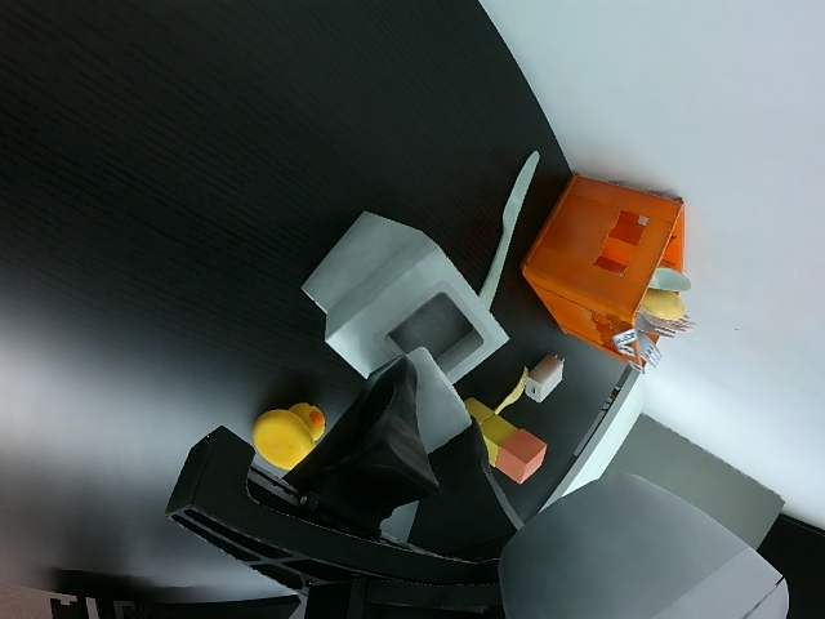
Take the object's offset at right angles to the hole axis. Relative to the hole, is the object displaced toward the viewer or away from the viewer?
Away from the viewer
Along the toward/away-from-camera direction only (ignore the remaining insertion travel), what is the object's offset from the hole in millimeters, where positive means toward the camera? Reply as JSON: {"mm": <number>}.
{"mm": -13.5}
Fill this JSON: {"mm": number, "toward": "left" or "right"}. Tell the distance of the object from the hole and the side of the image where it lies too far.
{"mm": 18.8, "toward": "left"}
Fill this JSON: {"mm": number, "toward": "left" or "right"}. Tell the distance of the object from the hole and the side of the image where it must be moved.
{"mm": 18.8, "toward": "right"}
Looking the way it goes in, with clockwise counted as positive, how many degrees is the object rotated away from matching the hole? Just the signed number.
+7
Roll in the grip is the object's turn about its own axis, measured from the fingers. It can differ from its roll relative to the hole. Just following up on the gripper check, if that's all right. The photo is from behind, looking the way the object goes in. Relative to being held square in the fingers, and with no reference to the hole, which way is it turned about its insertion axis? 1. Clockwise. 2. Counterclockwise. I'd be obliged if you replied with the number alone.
1
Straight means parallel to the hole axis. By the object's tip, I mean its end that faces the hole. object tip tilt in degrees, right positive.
-4
